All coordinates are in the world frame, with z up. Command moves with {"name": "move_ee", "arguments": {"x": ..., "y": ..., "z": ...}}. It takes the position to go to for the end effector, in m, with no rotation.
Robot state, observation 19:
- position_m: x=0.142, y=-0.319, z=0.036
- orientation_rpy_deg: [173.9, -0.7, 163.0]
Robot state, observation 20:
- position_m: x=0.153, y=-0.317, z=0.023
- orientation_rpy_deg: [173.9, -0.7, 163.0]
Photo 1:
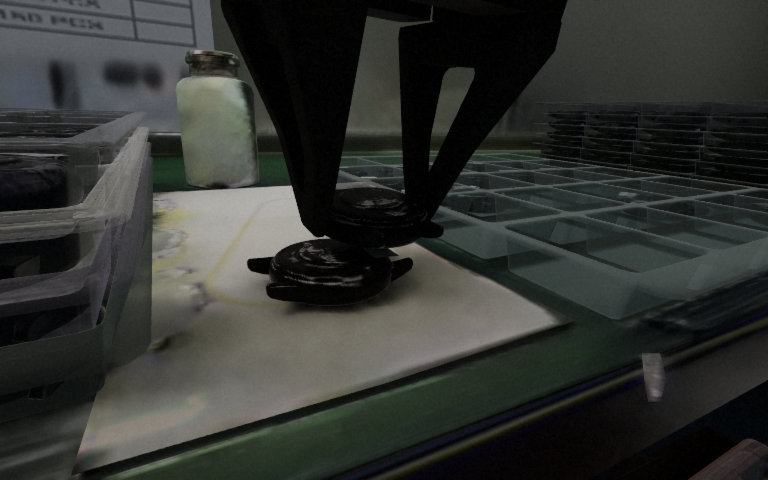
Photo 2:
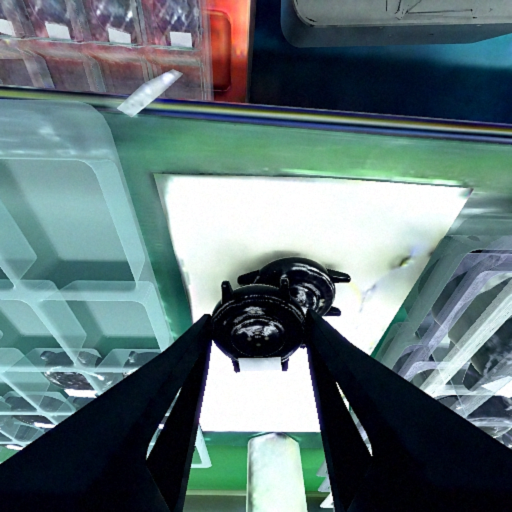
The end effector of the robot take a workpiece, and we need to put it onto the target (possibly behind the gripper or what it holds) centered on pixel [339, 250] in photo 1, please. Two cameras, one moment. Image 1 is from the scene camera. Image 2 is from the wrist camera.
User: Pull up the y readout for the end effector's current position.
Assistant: -0.317

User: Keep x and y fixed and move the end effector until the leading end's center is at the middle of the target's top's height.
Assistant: {"name": "move_ee", "arguments": {"x": 0.153, "y": -0.317, "z": 0.017}}
